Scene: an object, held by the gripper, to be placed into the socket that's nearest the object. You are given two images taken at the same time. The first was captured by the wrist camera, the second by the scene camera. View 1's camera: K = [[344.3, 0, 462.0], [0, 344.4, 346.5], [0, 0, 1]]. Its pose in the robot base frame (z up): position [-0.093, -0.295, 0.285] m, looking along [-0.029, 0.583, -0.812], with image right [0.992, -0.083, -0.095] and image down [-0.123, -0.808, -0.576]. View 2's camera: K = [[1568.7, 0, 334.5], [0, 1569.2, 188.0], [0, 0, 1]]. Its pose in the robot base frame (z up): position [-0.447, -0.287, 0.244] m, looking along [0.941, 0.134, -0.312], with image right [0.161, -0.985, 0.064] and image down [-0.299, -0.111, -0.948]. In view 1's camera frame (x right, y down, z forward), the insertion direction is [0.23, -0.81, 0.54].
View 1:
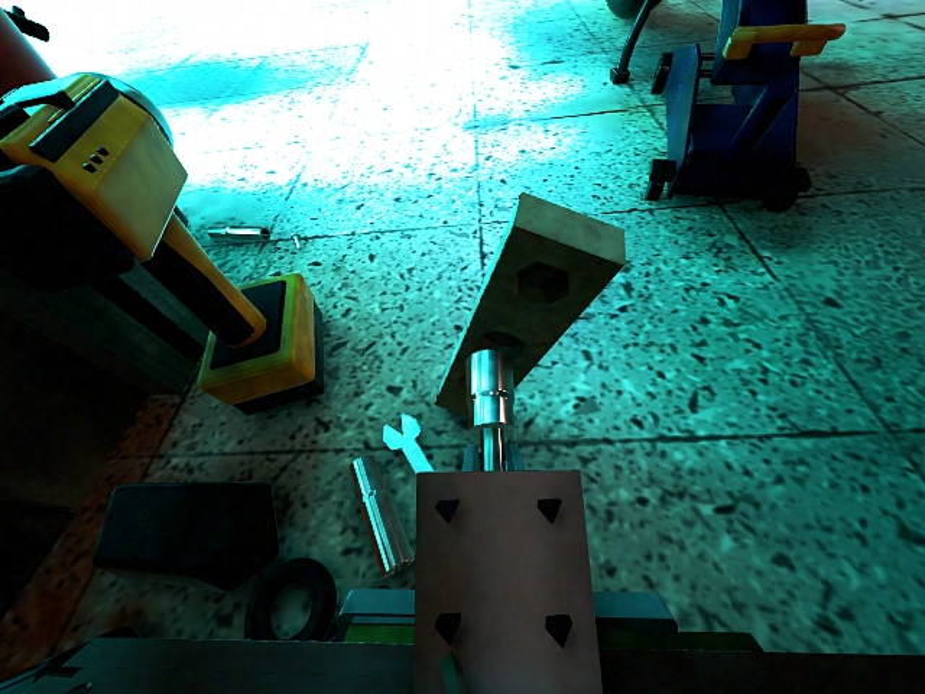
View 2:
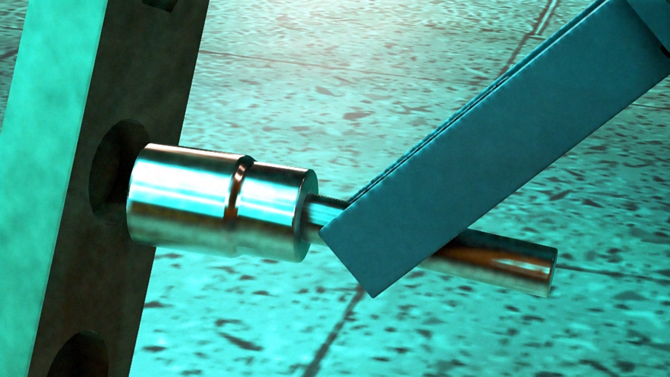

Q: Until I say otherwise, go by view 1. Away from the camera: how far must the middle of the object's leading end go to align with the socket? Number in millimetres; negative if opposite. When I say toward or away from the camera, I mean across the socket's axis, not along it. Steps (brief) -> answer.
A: View 1: leading end at (488, 361), socket at (501, 346)
View 2: leading end at (144, 192), socket at (121, 173)
Let g be the gap along the axis, d the offset away from view 1's camera, and s the offset to the right in view 1
s ≈ -5.2 mm
In view 1 it looks 10.2 mm out along the axis: 0.82 g + 0.57 d + 0.01 s = 10.2
In view 2 it looks 3.5 mm across the axis (down is positive): 0.97 d - 0.23 s = 3.5
Solving: g = 10.9 mm, d = 2.4 mm
Final answer: -2.4
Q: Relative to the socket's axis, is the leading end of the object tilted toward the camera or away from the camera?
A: Away
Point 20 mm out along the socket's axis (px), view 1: (495, 375)
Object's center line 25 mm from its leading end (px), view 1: (490, 401)
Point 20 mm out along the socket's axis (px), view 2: (187, 188)
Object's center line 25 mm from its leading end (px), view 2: (239, 206)
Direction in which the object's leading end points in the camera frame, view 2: [-0.97, -0.14, 0.21]
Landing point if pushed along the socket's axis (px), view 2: (108, 184)
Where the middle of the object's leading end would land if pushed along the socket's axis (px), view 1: (492, 346)
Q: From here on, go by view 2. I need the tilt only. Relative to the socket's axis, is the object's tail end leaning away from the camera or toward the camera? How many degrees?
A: 13 degrees away
